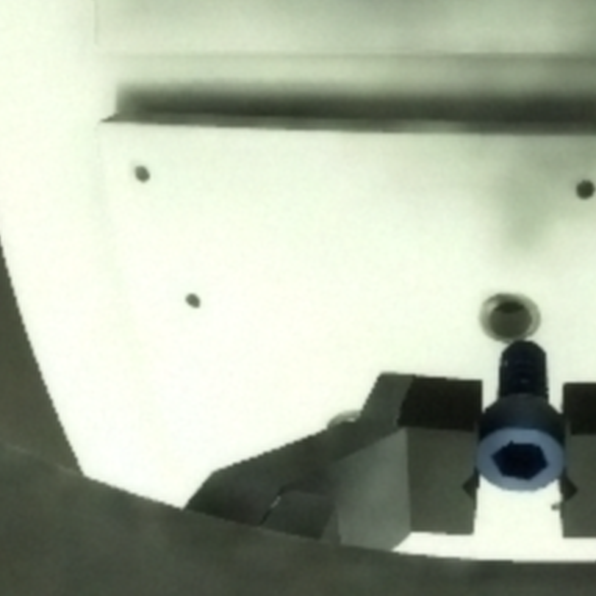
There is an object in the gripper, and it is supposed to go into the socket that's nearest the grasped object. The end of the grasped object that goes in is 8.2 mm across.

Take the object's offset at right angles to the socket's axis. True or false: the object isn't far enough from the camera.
True
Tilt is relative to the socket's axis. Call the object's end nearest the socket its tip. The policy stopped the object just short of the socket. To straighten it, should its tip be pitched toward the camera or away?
Its tip should be pitched toward the camera.
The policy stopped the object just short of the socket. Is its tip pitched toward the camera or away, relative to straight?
Its tip is pitched away from the camera.
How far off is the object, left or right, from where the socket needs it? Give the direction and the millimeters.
1.9 mm right
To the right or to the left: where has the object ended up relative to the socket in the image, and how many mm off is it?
To the right, 1.9 mm
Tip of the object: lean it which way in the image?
Left
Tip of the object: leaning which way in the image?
Right
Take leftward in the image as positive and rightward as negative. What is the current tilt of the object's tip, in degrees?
-4°
